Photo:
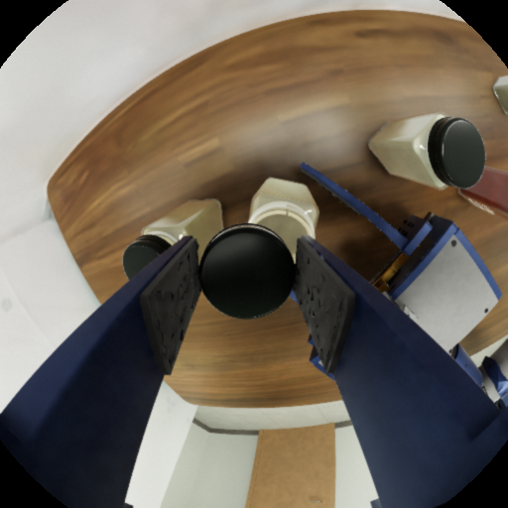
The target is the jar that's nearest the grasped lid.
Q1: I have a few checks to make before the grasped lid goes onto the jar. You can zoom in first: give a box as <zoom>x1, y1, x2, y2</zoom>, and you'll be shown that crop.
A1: <zoom>160, 140, 340, 320</zoom>
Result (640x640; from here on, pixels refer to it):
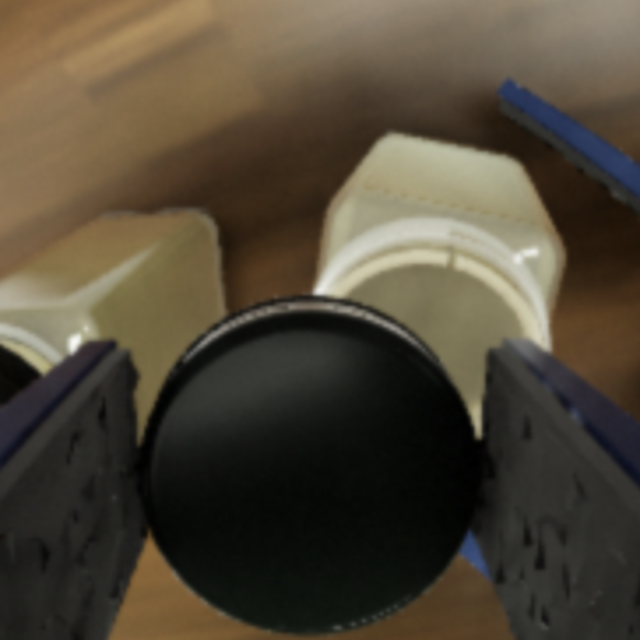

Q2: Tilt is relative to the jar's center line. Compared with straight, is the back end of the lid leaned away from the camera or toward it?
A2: Toward the camera

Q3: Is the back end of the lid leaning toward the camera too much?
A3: Yes

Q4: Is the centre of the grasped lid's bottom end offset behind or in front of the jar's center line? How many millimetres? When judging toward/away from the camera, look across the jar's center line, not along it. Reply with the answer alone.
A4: 7.9 mm behind

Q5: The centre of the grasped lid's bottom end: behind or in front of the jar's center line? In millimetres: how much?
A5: 7.9 mm behind

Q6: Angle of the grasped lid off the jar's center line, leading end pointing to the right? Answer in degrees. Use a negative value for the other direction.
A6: -8

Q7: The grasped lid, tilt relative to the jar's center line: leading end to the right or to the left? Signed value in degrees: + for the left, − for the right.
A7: 8

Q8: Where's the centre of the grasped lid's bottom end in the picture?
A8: x=308, y=455

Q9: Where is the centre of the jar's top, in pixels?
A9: x=423, y=368

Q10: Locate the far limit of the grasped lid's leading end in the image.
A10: x=283, y=596

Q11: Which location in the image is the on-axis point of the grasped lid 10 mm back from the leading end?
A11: x=309, y=480

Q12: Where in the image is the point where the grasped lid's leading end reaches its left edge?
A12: x=151, y=422

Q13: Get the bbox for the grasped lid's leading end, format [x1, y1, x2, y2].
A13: [150, 295, 466, 596]

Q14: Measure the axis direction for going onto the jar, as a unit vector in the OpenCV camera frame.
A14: [0.15, -0.45, 0.88]

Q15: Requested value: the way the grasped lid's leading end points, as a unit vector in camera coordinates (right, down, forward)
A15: [-0.05, -0.23, 0.97]

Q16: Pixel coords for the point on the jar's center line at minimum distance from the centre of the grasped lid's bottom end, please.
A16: x=417, y=425

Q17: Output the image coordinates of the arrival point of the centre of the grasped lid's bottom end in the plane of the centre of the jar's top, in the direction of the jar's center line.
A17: x=329, y=396

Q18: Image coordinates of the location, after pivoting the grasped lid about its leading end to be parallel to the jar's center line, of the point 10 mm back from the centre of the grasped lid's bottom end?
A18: x=293, y=497

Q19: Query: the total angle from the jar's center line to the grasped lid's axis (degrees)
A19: 18
